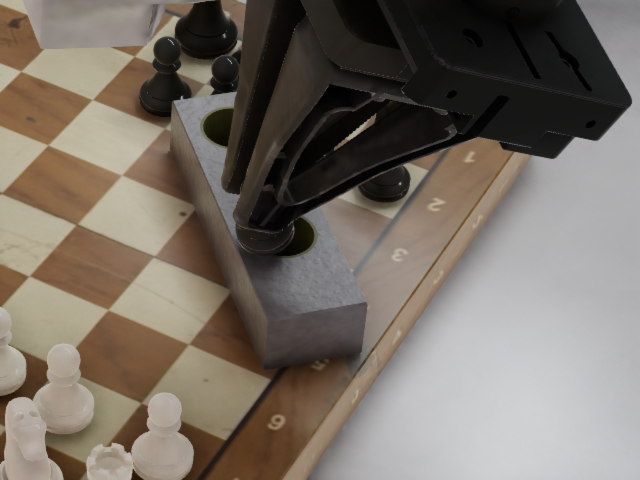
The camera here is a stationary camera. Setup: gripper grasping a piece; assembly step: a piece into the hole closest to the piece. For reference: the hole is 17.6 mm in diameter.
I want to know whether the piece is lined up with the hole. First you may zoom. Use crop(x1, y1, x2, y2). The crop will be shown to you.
crop(170, 160, 330, 320)
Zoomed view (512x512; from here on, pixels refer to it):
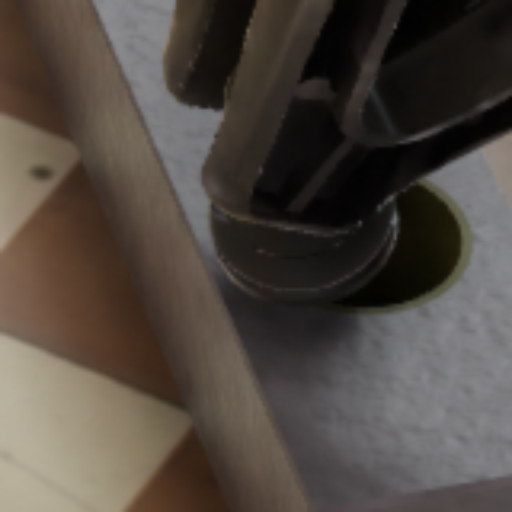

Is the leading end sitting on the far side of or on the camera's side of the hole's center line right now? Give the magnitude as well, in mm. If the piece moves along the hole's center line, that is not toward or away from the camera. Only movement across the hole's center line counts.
5.2 mm to the camera's side

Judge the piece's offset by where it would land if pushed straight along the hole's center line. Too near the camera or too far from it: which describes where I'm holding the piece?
Too near the camera.

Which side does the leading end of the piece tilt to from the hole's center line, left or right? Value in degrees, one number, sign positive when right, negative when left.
10

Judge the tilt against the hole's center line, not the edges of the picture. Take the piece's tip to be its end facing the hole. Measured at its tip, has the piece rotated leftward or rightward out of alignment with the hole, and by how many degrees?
Rightward, 10°

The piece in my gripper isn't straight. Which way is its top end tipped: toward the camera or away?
Toward the camera.

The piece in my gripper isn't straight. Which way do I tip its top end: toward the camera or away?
Away from the camera.

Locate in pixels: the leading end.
(306, 231)

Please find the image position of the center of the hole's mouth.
(359, 237)

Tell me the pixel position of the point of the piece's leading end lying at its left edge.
(214, 231)

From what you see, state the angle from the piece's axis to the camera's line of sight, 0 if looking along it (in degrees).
34

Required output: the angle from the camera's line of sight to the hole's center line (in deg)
48

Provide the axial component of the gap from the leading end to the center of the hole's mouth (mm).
4.9

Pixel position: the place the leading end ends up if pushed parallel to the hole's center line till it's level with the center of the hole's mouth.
(303, 273)
